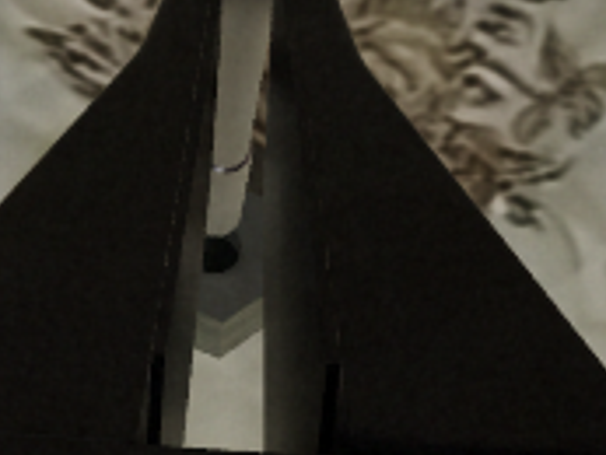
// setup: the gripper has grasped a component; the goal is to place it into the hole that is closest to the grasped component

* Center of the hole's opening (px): (214, 246)
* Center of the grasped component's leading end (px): (217, 212)
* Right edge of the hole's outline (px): (241, 248)
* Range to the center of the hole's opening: 35.7 cm
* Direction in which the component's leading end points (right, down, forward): [0.00, 0.32, 0.95]
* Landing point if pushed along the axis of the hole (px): (215, 244)
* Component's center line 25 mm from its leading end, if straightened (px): (219, 169)
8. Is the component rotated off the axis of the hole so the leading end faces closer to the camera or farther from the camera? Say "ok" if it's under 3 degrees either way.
Farther
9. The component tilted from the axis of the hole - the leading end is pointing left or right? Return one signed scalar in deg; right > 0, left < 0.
-1
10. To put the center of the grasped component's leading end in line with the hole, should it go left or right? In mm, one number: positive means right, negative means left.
-0.2
